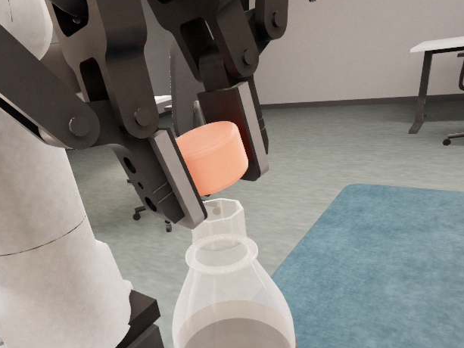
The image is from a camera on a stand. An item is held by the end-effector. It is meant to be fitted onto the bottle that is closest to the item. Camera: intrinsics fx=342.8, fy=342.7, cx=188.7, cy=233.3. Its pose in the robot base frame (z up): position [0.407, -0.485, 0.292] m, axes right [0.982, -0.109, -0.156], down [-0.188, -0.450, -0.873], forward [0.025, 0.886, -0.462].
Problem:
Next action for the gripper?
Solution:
Tilt the item's top 13° right and 6° to the far side, pivoting on its lower end. Move the item 3.7 mm to the far side. Then push it straight on.

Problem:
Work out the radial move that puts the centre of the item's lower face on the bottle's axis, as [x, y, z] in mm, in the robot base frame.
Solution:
[-0.4, 3.8, 0.0]

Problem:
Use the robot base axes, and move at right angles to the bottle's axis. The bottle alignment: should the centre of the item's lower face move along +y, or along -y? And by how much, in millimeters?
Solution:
3.8 mm +y

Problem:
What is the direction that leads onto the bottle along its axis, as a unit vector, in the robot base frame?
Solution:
[0.00, 0.00, -1.00]
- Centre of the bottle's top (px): (215, 209)
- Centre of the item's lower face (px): (213, 177)
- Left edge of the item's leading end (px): (178, 189)
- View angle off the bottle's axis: 66°
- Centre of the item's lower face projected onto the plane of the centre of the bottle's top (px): (217, 212)
